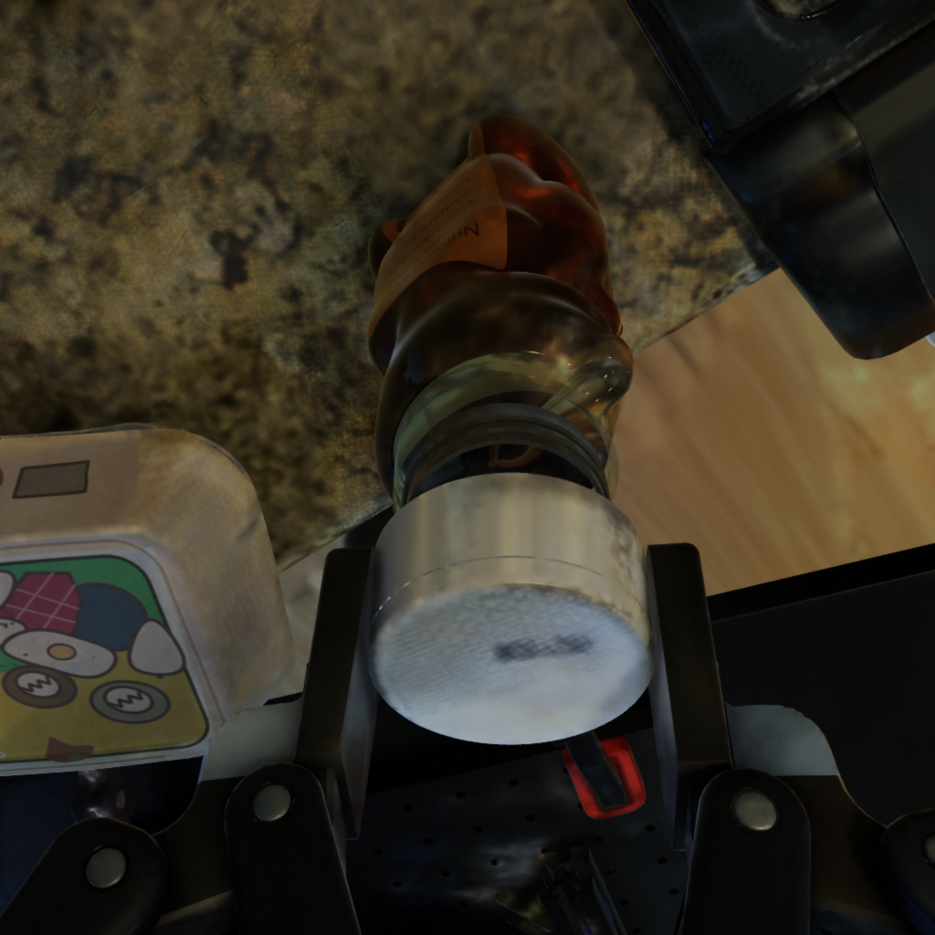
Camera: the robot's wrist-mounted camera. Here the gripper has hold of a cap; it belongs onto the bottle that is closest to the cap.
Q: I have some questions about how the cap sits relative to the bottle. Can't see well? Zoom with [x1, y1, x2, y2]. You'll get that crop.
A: [260, 310, 700, 750]
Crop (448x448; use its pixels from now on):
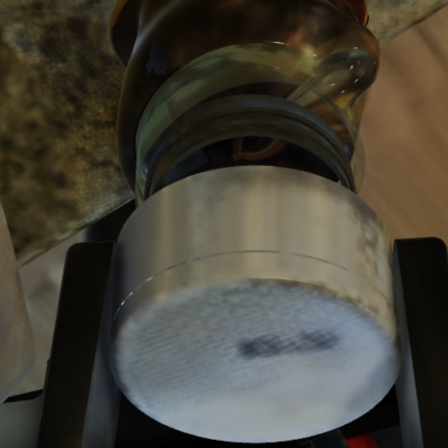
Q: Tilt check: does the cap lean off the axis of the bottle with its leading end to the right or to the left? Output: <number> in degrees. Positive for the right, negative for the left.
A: +1.7
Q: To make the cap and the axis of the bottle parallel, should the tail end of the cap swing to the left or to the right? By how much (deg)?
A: 1.7° right
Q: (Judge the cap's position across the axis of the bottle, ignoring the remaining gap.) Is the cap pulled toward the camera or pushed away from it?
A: pulled
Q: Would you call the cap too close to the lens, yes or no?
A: Yes
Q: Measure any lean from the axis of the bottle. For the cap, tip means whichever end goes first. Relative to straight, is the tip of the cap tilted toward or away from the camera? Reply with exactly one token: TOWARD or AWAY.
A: TOWARD
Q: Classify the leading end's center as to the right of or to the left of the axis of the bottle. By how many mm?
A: 0.0 mm
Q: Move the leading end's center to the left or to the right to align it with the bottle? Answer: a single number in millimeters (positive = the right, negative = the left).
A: 0.0
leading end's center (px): x=253, y=261
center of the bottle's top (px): x=250, y=220
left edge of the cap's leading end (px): x=116, y=265
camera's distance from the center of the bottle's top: 16.5 cm
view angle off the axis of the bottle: 35.6°
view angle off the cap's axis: 50.4°
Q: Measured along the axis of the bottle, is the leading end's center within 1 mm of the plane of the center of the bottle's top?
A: no
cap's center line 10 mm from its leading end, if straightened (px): x=255, y=305
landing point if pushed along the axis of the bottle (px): x=250, y=212
